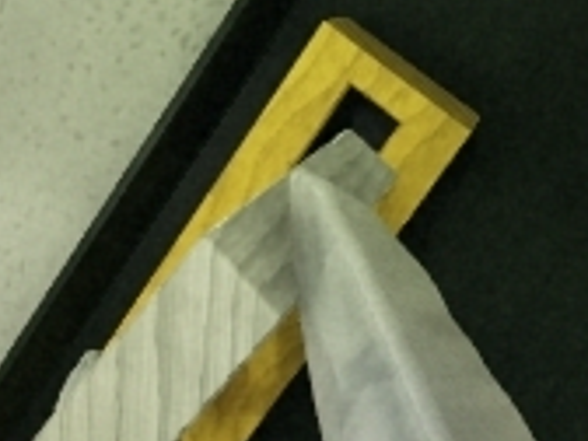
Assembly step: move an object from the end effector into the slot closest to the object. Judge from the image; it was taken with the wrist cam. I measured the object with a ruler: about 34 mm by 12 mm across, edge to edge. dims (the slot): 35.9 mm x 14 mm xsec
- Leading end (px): (316, 218)
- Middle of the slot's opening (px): (330, 167)
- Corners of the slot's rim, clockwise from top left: (349, 83), (401, 123), (311, 250), (263, 208)
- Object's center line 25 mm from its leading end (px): (261, 272)
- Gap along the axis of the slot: 31.0 mm
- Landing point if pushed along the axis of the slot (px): (361, 172)
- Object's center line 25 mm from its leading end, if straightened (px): (261, 272)
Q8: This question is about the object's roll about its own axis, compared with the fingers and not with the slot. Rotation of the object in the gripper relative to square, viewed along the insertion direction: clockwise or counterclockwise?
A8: Counterclockwise
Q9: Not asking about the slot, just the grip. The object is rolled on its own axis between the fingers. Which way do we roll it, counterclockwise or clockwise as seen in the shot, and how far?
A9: Clockwise, 12.2°
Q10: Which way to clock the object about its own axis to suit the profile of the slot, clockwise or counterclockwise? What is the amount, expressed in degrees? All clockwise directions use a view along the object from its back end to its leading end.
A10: 5.0 degrees counterclockwise
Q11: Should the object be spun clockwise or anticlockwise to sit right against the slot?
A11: anticlockwise
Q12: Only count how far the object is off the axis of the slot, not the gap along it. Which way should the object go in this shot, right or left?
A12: It should go left.
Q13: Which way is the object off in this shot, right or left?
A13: It's off to the right.
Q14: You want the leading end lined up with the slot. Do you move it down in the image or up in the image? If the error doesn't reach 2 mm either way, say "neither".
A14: neither
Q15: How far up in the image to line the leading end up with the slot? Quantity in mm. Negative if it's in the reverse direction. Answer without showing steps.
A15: +0.6
